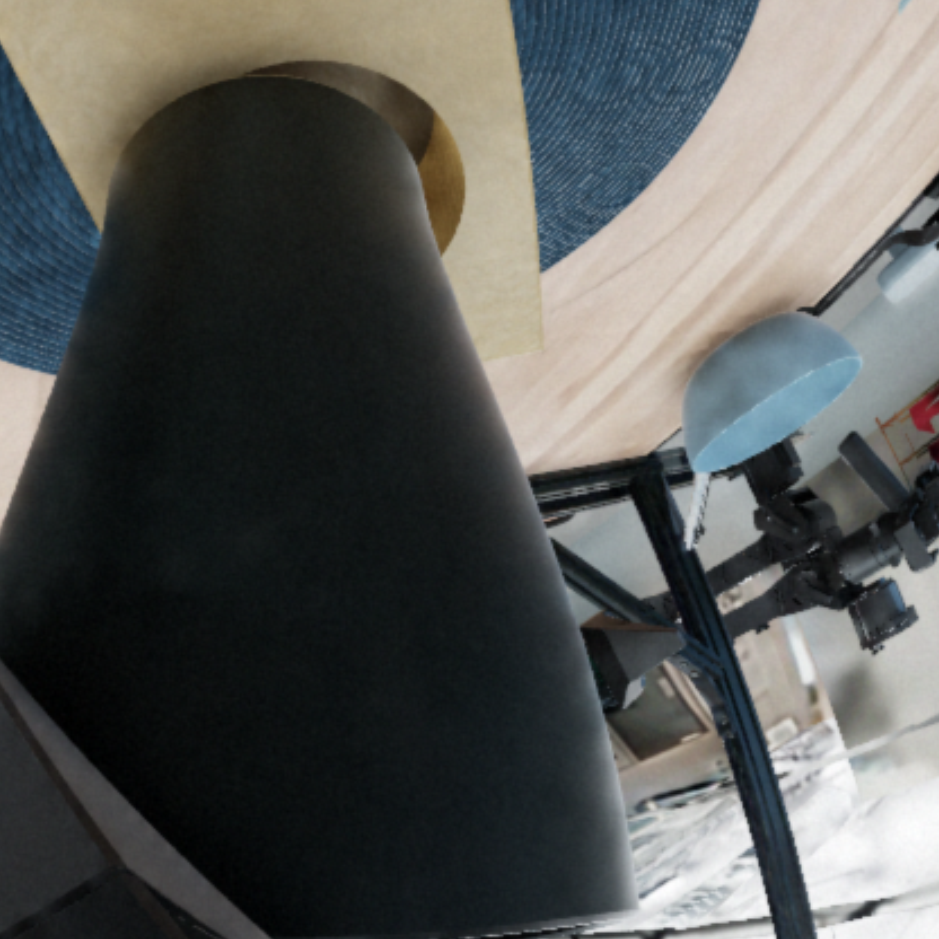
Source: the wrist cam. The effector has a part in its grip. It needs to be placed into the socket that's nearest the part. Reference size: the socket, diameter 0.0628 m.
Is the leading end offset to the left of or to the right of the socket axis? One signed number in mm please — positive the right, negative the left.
-9.0
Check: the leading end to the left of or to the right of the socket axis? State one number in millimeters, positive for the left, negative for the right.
9.0
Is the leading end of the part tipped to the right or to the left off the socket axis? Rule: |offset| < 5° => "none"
none
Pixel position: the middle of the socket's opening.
(310, 204)
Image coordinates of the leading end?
(265, 208)
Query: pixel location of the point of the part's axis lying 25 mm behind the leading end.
(268, 291)
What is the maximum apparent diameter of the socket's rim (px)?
312
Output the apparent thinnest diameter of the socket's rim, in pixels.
258
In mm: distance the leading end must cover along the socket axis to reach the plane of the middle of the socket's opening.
1.1 mm
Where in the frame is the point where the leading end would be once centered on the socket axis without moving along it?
(310, 207)
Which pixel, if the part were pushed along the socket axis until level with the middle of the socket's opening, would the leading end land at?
(265, 205)
